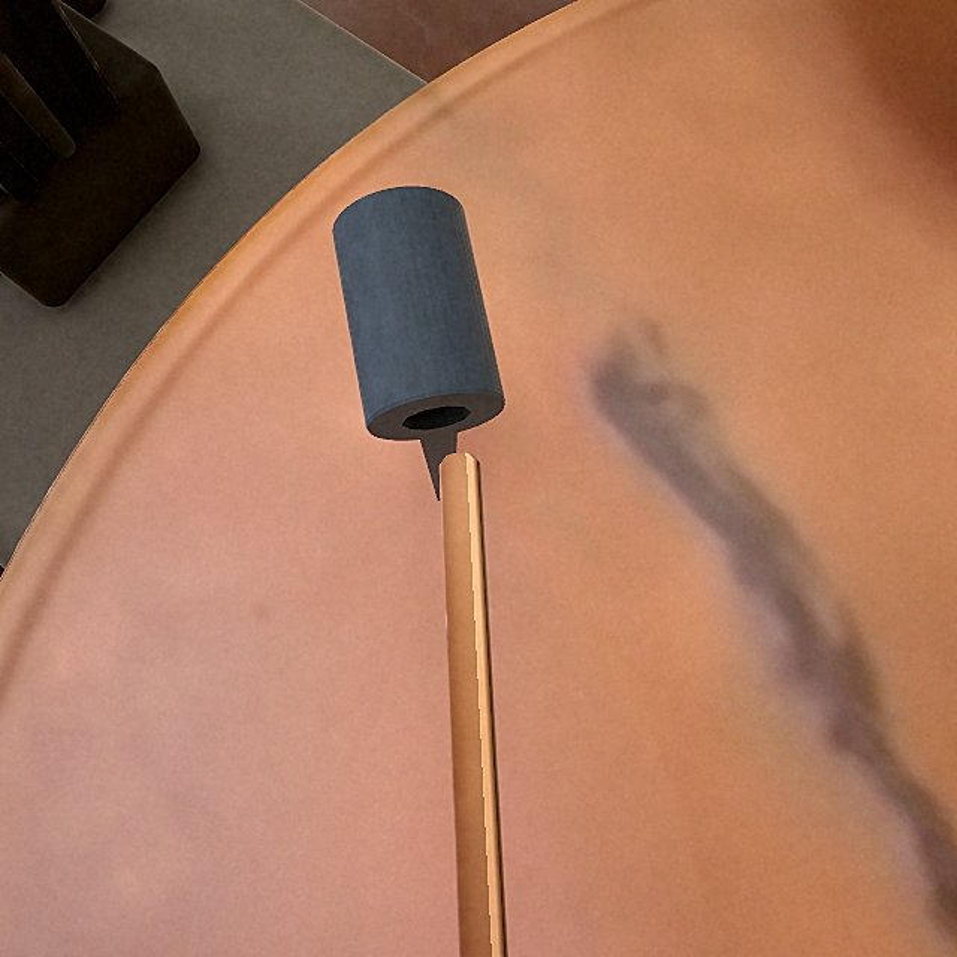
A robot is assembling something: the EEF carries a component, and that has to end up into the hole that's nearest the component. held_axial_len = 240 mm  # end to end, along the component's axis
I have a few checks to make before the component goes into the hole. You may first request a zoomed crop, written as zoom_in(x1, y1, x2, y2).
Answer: zoom_in(270, 230, 630, 590)
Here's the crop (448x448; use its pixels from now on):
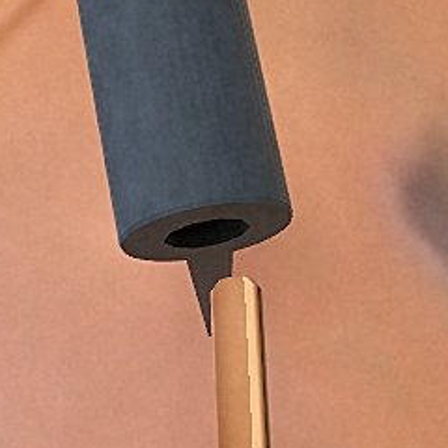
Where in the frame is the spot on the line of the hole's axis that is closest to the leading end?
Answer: (220,300)
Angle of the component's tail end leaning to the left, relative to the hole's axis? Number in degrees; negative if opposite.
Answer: +8
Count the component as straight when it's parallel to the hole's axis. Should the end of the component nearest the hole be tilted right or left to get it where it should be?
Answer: left
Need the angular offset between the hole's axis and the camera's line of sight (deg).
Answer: 73 degrees
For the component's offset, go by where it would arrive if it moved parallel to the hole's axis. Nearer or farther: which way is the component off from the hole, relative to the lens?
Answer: Nearer
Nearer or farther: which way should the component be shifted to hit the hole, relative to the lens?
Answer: Farther
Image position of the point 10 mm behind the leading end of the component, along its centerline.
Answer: (240,369)
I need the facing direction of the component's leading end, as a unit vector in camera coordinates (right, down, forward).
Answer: [-0.05, -0.95, 0.32]
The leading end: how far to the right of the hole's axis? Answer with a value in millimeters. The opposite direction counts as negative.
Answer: +2.1
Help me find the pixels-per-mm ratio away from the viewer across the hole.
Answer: 2.4
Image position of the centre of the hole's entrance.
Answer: (207,234)
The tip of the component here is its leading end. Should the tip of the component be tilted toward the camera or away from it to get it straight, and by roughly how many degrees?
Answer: Toward the camera, 7°
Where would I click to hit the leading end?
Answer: (235,283)
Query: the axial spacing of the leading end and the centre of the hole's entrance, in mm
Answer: 8.3 mm
